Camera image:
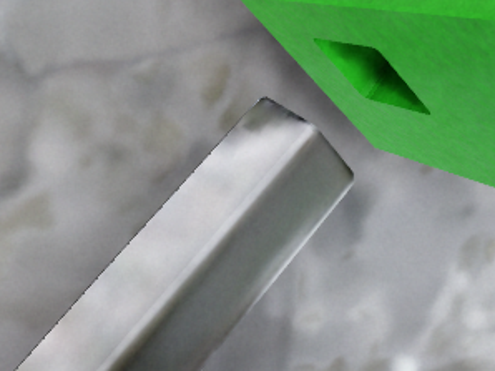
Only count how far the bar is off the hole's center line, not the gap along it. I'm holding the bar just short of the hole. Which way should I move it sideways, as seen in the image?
Right.
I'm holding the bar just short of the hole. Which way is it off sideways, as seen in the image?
Left.
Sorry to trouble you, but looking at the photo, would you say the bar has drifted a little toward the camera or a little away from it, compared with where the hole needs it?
away
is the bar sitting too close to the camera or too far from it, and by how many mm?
too far from the camera, 1.6 mm
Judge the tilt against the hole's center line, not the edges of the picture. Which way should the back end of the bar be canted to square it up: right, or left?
It should be canted right.
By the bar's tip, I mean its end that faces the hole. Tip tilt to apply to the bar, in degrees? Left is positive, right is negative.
+5.3°
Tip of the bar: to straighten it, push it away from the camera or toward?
Away
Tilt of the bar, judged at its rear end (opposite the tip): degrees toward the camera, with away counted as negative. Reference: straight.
-3.9°
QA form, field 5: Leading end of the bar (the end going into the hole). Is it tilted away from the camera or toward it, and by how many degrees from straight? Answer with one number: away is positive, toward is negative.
-3.9°
